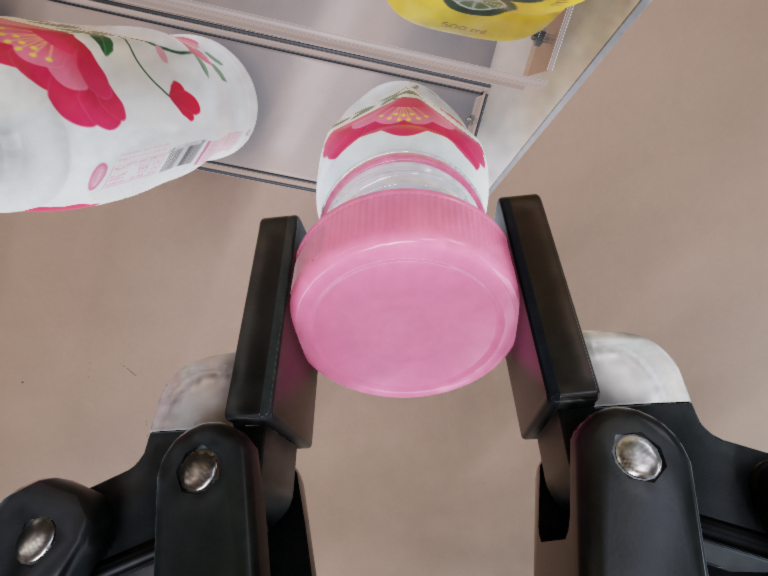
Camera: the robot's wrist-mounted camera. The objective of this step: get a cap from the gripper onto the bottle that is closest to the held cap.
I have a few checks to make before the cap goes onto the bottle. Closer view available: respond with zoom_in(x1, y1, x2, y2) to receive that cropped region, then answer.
zoom_in(290, 70, 640, 420)
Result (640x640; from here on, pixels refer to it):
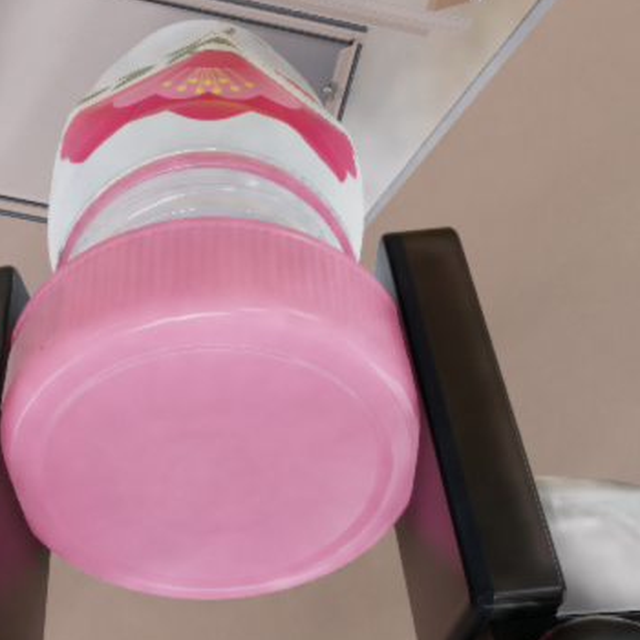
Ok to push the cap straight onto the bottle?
No. Tilt the cap's tail end 15.1° nearer to the camera, pivoting on its leading end. Then slide it straight on.
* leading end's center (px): [207, 396]
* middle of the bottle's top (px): [207, 351]
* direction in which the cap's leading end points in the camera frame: [0.01, -0.67, 0.75]
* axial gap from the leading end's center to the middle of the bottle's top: 12.6 mm
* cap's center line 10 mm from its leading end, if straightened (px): [208, 445]
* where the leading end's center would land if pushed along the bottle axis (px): [206, 348]
